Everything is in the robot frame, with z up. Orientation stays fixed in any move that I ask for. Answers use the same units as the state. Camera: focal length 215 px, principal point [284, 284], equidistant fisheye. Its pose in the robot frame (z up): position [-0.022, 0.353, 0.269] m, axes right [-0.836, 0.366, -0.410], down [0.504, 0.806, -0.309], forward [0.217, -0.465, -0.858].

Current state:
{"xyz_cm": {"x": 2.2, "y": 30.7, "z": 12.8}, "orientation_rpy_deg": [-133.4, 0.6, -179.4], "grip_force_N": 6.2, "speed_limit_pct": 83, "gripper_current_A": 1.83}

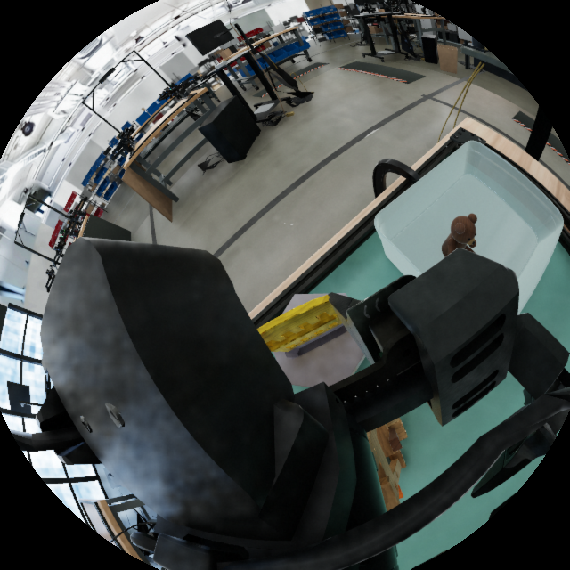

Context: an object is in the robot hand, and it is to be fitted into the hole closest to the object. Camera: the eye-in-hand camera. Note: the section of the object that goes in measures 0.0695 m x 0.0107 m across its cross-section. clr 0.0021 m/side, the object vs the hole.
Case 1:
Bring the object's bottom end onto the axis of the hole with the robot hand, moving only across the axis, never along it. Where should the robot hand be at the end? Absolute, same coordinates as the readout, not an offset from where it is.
{"x": 2.4, "y": 31.1, "z": 12.8}
